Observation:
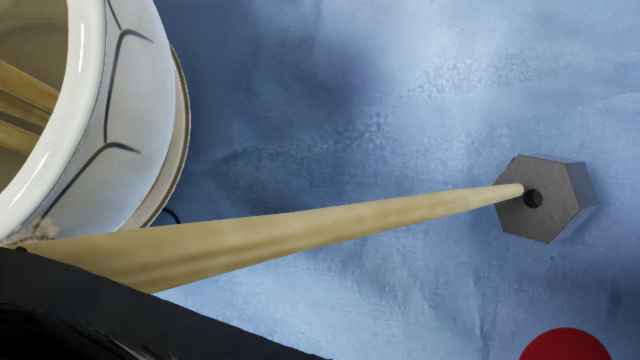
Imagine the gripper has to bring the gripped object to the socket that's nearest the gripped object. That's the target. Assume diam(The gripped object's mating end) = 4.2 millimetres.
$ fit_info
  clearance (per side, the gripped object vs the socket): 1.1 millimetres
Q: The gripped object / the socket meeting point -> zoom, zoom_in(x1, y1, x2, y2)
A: zoom_in(480, 140, 580, 240)
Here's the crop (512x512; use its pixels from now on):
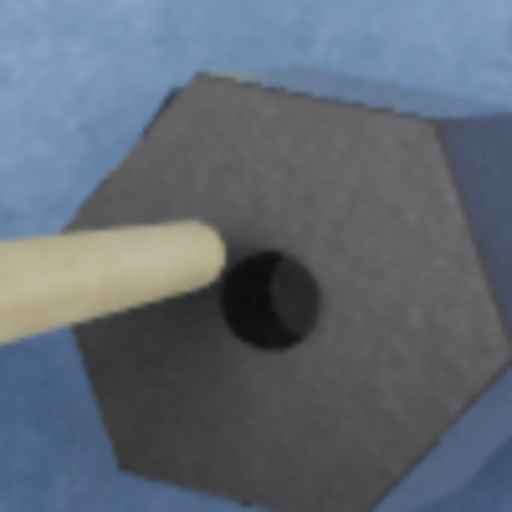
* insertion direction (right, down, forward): [0.57, -0.04, 0.82]
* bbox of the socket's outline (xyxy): [220, 251, 320, 351]
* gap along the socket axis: 0.0214 m
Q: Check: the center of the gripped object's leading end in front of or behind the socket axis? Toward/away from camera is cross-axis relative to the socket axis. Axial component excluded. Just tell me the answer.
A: in front
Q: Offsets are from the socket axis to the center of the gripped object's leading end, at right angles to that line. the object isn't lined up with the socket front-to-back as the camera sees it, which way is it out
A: forward, toward the camera
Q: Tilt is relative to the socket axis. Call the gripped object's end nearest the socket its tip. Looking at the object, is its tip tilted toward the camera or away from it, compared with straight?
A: away
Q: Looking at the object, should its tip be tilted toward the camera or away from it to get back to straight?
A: toward
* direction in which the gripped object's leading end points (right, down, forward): [0.54, -0.05, 0.84]
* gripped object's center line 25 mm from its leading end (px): (58, 280)
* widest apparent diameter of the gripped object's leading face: 67 px
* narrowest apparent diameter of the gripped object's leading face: 65 px
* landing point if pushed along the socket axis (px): (309, 235)
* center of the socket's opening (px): (270, 301)
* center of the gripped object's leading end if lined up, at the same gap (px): (156, 324)
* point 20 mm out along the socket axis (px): (165, 322)
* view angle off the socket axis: 18 degrees
